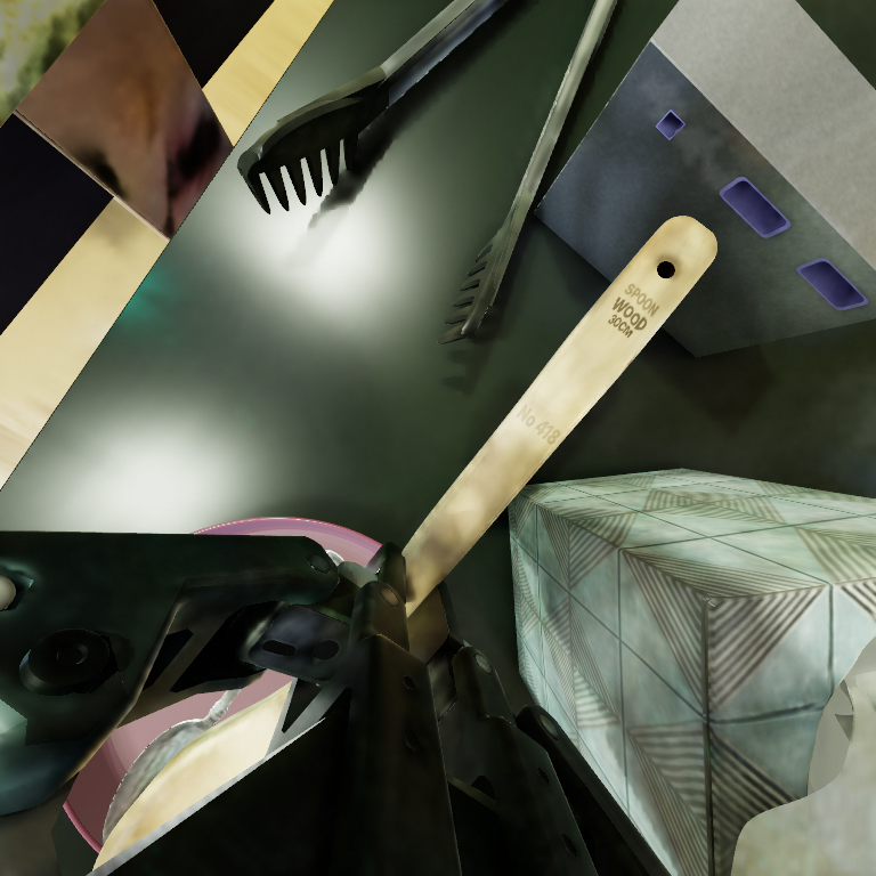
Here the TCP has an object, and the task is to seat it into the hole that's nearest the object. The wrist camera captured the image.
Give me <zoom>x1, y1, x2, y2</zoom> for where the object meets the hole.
<zoom>456, 70, 876, 490</zoom>
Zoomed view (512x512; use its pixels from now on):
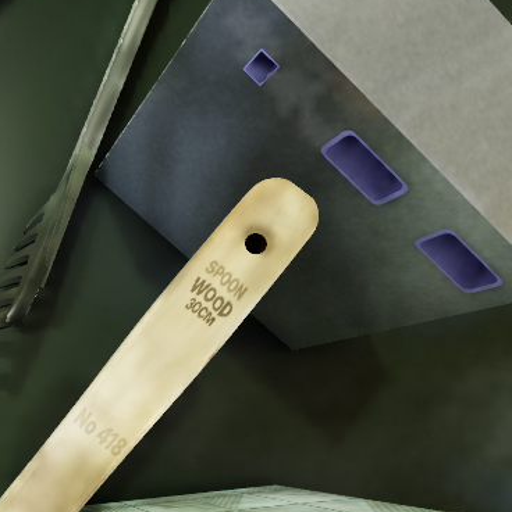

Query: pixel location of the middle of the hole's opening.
[363, 169]

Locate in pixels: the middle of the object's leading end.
[294, 194]

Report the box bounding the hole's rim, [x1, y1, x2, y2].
[322, 132, 406, 202]

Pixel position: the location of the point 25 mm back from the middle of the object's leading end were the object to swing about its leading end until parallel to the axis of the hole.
[245, 262]

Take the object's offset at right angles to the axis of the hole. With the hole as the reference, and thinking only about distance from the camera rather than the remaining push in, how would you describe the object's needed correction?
Further from the camera

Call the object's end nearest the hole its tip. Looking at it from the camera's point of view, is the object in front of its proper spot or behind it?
front

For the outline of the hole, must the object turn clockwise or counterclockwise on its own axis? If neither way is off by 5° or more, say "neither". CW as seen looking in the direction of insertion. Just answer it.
Clockwise

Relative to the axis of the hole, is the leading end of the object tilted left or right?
Right

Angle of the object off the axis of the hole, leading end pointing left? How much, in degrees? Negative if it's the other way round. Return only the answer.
-3
